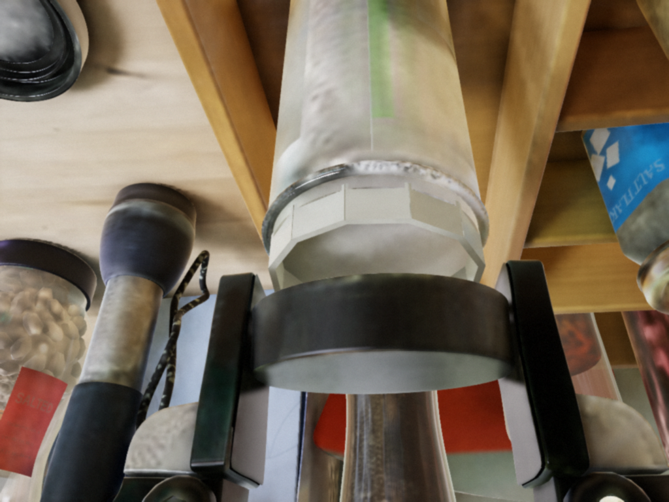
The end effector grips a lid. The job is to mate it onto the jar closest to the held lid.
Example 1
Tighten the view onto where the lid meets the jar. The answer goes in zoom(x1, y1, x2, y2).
zoom(220, 60, 600, 440)
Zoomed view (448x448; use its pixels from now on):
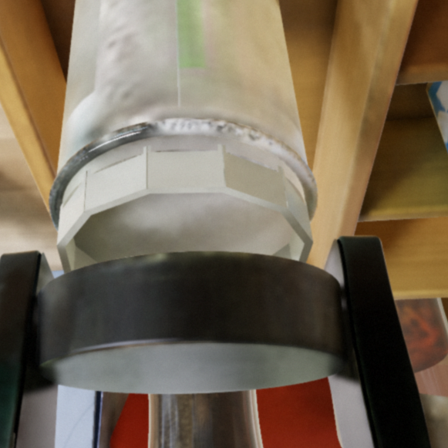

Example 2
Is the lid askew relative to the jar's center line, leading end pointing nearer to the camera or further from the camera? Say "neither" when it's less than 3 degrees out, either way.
Nearer

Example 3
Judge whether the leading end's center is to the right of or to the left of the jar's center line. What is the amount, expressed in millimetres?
0.4 mm right

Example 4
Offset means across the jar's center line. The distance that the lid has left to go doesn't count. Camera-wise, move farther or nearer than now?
Nearer

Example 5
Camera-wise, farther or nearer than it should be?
Farther

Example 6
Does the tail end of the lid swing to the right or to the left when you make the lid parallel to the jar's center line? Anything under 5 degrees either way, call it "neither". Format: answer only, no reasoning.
neither

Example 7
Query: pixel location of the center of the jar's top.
(183, 261)

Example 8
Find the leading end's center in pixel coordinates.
(186, 301)

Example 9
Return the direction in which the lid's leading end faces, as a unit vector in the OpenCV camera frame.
[-0.02, -0.92, 0.38]

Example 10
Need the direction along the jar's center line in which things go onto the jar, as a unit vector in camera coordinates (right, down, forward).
[0.01, -0.83, 0.56]

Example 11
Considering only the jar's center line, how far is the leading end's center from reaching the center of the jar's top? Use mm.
7.3 mm

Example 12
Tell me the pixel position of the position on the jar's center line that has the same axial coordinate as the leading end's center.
(184, 299)

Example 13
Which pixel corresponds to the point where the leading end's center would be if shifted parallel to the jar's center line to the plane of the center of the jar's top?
(185, 263)

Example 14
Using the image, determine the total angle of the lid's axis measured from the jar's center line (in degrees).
12
